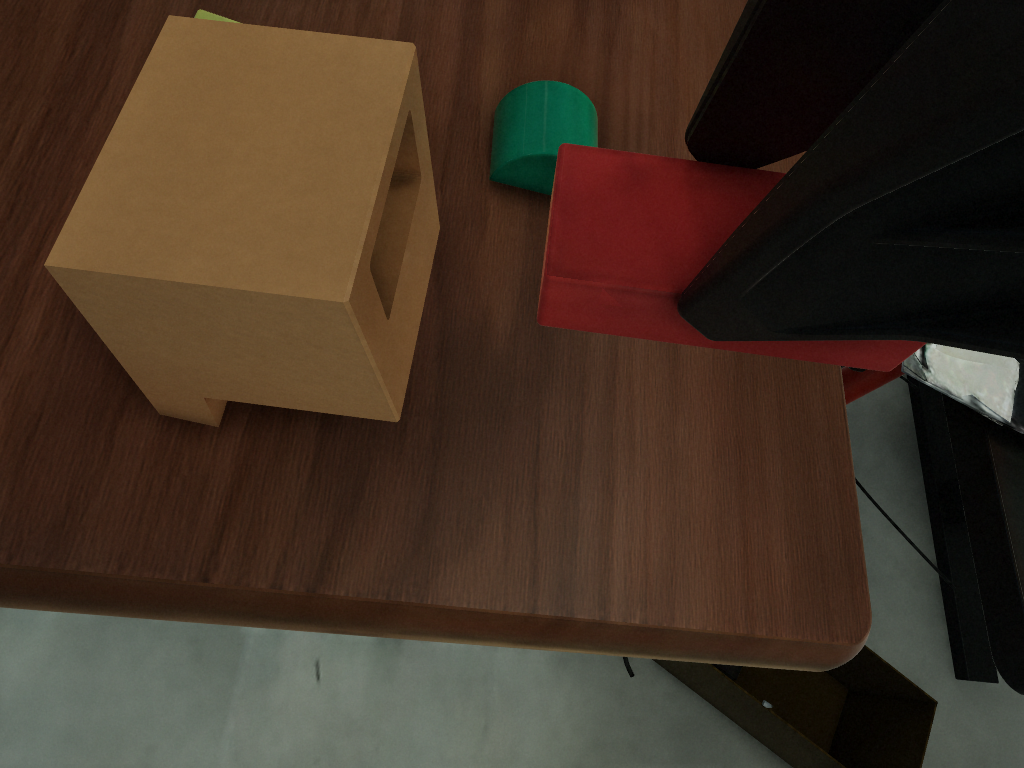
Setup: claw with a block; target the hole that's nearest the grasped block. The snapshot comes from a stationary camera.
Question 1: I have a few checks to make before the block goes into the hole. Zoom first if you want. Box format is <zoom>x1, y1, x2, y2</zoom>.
<zoom>260, 0, 750, 490</zoom>
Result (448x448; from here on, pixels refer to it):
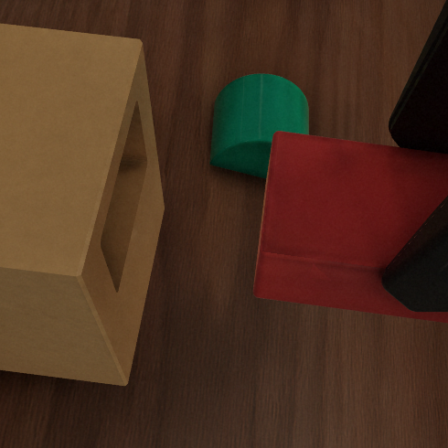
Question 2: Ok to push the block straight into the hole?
Not yet. Roll the block 4.5 degrees anticlockwise, as seen from its rear end. Then guide it straight in.
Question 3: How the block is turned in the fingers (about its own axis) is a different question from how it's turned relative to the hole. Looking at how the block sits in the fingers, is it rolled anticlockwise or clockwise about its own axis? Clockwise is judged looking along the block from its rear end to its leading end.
Clockwise
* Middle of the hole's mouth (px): (127, 197)
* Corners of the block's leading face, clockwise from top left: (273, 126), (259, 251), (250, 299), (264, 183)
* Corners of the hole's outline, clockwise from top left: (137, 96), (147, 163), (117, 295), (99, 243)
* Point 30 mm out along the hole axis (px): (288, 217)
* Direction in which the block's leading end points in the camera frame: [-0.99, -0.13, -0.01]
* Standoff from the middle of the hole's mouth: 25.0 mm
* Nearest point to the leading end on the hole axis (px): (262, 214)
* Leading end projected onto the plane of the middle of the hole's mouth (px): (127, 196)
